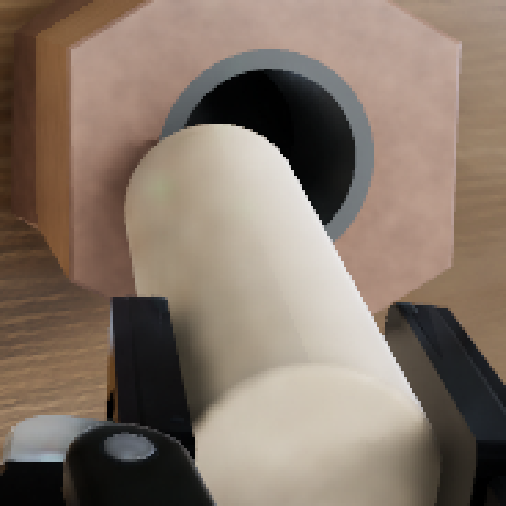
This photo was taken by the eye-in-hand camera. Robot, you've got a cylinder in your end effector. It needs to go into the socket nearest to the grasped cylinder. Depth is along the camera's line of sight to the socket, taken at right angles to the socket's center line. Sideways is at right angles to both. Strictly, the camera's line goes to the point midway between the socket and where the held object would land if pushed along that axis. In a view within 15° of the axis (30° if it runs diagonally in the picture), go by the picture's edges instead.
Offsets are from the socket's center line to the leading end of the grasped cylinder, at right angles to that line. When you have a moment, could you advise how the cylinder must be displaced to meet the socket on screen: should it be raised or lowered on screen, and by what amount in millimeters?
Raised, 11.2 mm
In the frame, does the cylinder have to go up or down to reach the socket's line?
It has to go up in the frame.
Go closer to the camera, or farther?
Farther.
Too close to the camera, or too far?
Too close.
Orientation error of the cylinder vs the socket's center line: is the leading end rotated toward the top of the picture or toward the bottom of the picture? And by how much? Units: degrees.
12° up
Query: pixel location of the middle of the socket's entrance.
(266, 161)
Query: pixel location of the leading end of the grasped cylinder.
(211, 205)
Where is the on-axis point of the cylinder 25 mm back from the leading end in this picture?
(230, 261)
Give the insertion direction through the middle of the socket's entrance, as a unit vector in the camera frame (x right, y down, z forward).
[-0.13, -0.17, 0.98]
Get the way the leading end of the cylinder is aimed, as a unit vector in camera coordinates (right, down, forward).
[-0.02, -0.35, 0.94]
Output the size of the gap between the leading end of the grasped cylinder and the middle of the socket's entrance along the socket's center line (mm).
4.3
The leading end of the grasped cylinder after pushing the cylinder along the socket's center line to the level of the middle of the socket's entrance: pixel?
(205, 201)
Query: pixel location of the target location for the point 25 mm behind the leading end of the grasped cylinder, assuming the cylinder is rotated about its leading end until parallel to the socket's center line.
(248, 231)
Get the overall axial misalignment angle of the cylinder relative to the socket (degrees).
12
